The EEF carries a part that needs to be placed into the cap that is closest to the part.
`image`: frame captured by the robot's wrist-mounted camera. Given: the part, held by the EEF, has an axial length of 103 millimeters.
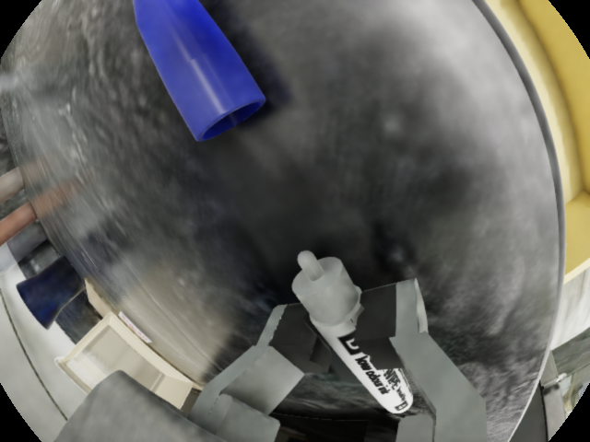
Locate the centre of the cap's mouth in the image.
[231, 120]
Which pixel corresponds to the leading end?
[301, 252]
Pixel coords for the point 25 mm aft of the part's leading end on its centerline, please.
[344, 318]
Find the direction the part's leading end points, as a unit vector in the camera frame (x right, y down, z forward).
[-0.50, -0.82, -0.29]
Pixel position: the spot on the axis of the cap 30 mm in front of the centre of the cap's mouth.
[298, 229]
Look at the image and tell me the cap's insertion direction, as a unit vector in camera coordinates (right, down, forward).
[-0.49, -0.81, -0.32]
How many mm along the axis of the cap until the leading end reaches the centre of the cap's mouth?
34 mm
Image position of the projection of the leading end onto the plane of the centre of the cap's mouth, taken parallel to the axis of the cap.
[221, 122]
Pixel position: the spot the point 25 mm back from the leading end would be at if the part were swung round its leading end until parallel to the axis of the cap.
[343, 317]
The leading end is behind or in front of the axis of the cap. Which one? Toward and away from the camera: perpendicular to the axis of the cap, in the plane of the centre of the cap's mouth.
In front
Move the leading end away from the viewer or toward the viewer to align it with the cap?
Away
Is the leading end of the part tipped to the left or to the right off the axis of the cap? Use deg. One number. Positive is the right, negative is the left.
0
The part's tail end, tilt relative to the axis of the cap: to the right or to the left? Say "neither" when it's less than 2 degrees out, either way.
neither
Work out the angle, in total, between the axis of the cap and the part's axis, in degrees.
1
